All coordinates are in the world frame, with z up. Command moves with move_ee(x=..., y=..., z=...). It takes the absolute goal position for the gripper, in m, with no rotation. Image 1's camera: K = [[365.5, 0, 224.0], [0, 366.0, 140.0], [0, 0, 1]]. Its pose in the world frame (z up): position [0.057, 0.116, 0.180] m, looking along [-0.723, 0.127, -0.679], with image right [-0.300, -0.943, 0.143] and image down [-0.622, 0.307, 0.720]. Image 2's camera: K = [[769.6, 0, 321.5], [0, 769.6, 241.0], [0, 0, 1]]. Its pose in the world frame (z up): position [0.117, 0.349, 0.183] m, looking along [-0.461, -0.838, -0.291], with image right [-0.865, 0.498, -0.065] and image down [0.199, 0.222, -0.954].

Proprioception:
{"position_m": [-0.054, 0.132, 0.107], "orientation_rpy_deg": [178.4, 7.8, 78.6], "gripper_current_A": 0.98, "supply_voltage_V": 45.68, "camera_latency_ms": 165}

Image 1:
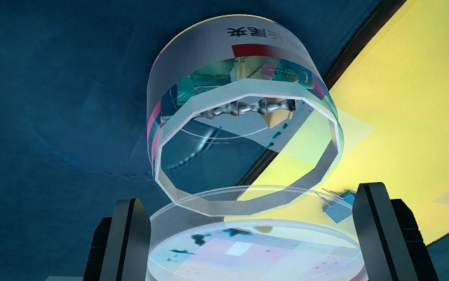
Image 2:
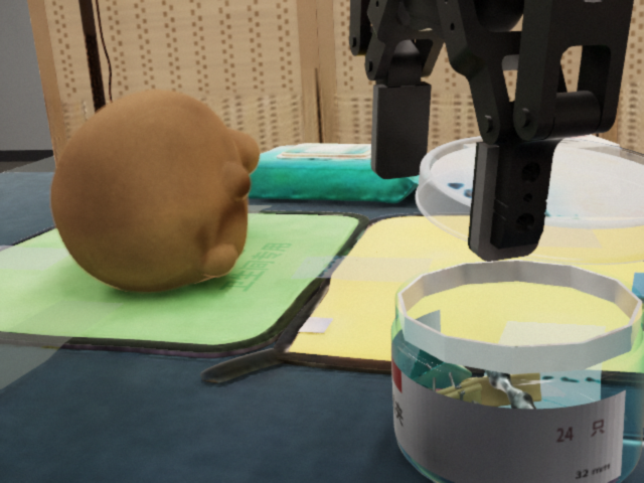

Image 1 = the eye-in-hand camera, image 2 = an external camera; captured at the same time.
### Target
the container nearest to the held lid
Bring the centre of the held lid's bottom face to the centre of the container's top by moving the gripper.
move_ee(x=-0.044, y=0.124, z=0.069)
